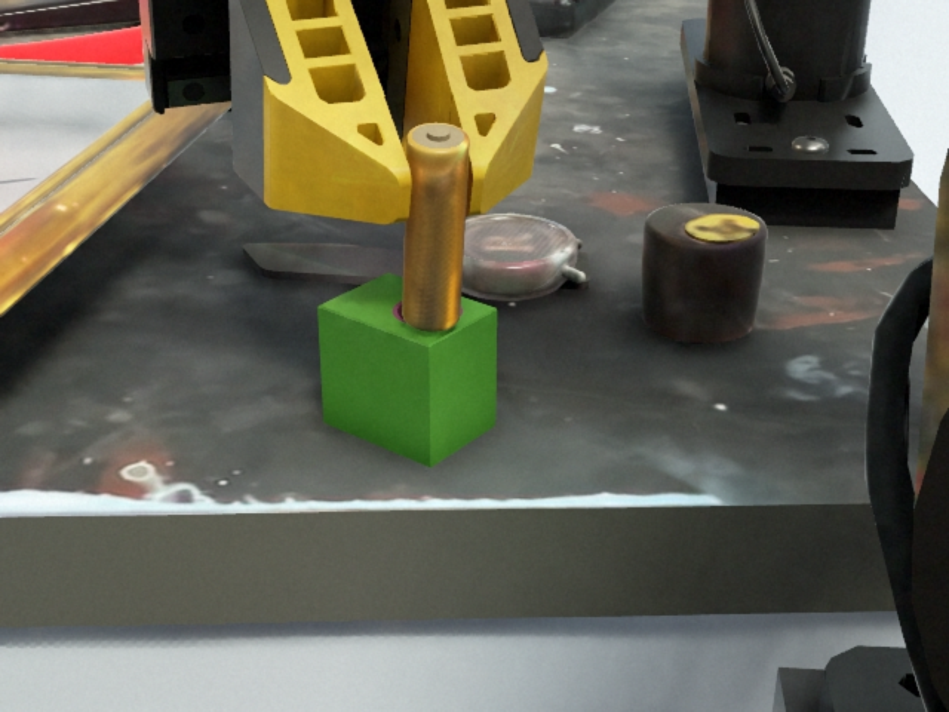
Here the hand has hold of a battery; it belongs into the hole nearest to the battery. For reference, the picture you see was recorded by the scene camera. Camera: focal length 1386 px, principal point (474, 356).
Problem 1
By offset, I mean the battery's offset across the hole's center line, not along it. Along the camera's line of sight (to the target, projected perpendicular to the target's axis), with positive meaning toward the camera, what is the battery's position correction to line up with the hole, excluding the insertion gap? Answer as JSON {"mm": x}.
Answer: {"mm": -7.7}

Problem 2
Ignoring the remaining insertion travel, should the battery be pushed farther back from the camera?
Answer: Yes.

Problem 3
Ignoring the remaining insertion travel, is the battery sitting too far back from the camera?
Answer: No.

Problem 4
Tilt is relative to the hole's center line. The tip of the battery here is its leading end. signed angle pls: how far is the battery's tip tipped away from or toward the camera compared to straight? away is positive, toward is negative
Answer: +10°

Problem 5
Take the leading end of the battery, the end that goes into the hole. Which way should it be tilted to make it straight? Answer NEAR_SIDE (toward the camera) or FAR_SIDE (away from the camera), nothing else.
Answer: NEAR_SIDE

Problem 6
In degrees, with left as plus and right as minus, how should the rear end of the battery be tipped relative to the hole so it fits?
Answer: +2°

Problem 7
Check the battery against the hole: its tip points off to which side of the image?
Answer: Left

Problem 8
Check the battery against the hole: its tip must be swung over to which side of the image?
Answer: Right

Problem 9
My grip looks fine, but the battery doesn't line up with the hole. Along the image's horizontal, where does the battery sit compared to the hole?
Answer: To the right of it.

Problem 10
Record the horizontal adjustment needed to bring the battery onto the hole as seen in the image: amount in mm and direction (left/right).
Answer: 0.9 mm left

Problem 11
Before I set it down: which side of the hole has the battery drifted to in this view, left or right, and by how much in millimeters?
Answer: Right, 0.9 millimeters
